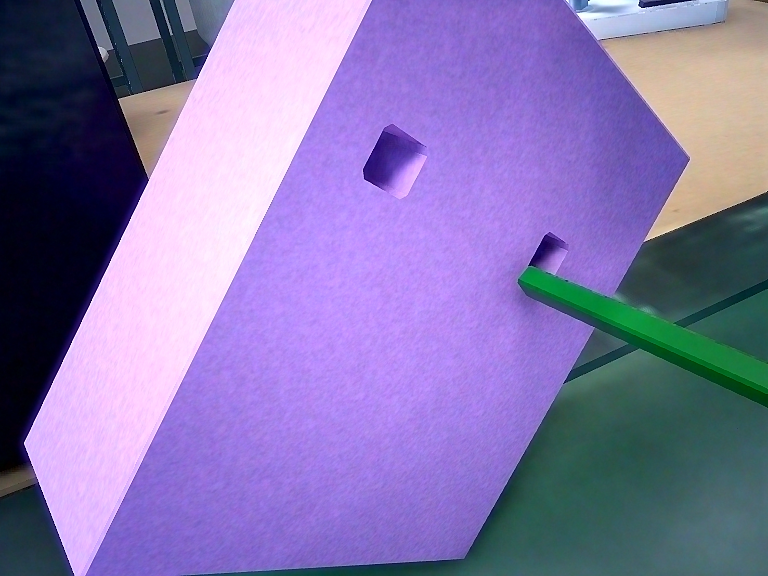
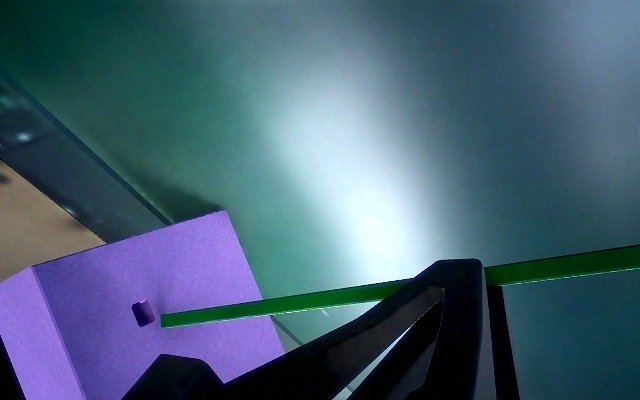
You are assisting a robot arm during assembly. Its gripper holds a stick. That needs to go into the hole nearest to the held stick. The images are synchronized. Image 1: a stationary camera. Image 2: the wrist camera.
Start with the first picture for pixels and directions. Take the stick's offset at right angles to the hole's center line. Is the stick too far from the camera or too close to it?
Too close to the camera, by 7 mm.

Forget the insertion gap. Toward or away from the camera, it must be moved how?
Away from the camera

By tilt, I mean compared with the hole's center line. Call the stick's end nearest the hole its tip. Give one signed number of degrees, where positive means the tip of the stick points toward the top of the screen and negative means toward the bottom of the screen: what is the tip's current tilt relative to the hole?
-3

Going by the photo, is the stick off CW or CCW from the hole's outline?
It's off 19° CW.

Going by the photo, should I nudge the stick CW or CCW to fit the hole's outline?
Nudge it 19° CCW.

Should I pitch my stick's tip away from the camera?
No.

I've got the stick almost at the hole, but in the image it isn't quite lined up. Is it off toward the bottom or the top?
bottom

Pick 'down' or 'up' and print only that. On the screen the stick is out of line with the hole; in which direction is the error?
down
